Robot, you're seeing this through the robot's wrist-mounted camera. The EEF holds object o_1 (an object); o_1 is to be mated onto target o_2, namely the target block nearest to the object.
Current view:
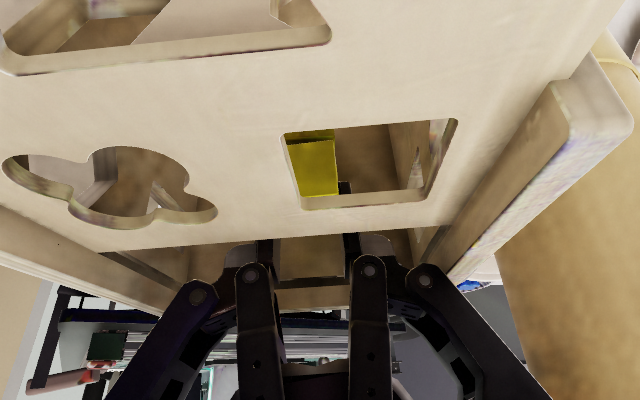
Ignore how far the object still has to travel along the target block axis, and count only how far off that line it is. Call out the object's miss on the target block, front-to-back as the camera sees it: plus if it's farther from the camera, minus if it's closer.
-4 mm
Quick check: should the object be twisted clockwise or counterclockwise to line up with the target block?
clockwise
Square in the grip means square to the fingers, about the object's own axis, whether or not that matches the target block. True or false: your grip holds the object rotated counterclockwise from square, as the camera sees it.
True
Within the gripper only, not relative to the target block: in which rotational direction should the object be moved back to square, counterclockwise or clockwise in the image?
Clockwise
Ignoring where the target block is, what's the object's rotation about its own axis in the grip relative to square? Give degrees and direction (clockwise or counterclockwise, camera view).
6° counterclockwise
